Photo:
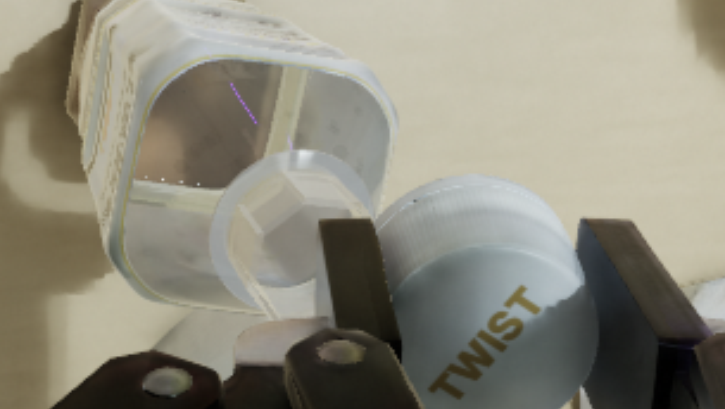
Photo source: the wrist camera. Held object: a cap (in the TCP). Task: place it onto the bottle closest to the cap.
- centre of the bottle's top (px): [320, 268]
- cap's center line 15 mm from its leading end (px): [479, 321]
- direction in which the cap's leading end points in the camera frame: [0.02, -0.36, 0.93]
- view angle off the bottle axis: 24°
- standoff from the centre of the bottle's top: 33.5 mm
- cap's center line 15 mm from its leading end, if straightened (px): [501, 310]
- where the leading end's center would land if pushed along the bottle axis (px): [389, 209]
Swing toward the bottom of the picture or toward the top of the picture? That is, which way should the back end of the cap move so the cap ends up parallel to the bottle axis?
up
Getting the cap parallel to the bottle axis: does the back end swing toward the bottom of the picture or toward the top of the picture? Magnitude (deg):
6° up
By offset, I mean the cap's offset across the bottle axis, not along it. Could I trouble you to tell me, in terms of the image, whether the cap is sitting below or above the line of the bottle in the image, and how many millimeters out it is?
Above, 10.0 mm
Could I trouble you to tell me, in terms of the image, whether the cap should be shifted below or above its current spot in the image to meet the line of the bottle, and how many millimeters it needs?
Below, 10.0 mm
